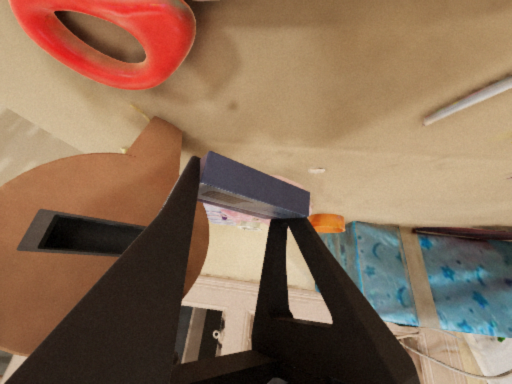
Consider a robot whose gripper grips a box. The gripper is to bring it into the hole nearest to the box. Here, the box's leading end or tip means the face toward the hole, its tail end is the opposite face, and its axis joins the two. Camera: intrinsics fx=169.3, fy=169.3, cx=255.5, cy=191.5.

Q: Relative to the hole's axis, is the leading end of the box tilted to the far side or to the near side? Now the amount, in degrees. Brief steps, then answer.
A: If it were straight, the box would be seen about 37° from end-on
It's seen about 25° from end-on
Its tail end leans 37 - 25 = 12° to the near side, so its leading end points to the far side
=> 12° to the far side
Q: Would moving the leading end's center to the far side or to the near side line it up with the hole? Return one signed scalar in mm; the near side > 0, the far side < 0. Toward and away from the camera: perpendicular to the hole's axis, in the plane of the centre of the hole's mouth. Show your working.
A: Leading end at (229, 199), hole at (127, 240)
Gap along the axis ≈ 28.7 mm
Pushed straight in, it lands at (205, 205)
Its miss has a component of 80.4 px to the far side
Scale that way ≈ 1.77 px/mm
Offset = 80.4 / 1.77 = 45.4 mm
=> 45.4
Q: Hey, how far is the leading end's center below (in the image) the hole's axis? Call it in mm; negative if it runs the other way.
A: -11.4
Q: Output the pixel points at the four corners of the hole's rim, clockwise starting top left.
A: (55, 213), (184, 234), (178, 258), (36, 248)
